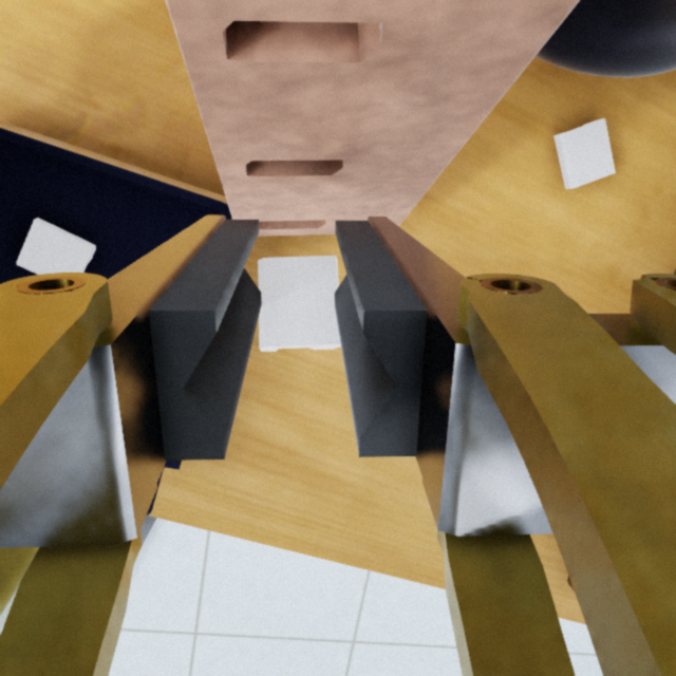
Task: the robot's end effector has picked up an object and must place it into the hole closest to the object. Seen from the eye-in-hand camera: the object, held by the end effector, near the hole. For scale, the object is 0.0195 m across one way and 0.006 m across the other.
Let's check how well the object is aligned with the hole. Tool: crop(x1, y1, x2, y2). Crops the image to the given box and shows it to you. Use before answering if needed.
crop(150, 100, 440, 390)
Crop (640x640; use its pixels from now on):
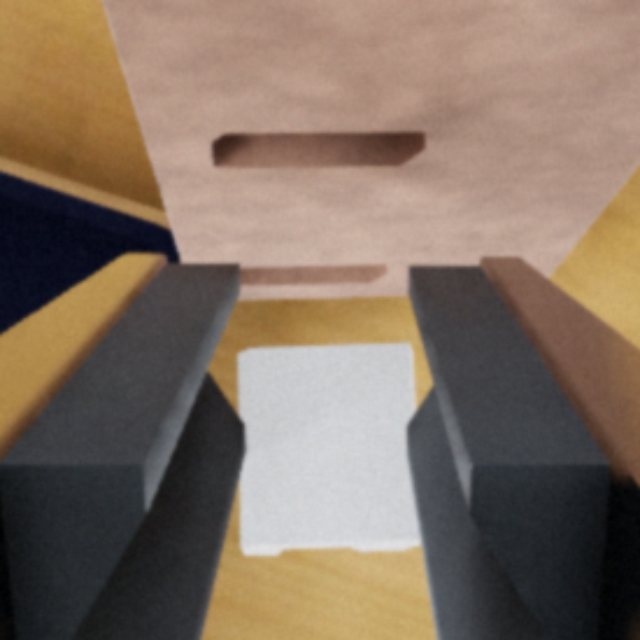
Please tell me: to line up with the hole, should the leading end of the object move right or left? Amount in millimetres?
0.2 mm right
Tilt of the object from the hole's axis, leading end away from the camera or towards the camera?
away
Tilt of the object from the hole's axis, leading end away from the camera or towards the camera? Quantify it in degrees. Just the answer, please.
9° away
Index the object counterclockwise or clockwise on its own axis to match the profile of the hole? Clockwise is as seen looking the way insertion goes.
clockwise
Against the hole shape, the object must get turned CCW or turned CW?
CW
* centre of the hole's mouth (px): (318, 150)
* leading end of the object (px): (326, 354)
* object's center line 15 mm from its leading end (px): (330, 484)
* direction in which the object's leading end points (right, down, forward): [-0.04, -0.98, 0.21]
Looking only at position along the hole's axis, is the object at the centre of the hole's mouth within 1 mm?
no
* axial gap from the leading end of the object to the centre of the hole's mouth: 23.3 mm
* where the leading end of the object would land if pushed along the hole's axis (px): (317, 151)
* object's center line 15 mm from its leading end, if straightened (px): (332, 488)
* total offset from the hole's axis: 0.3 mm
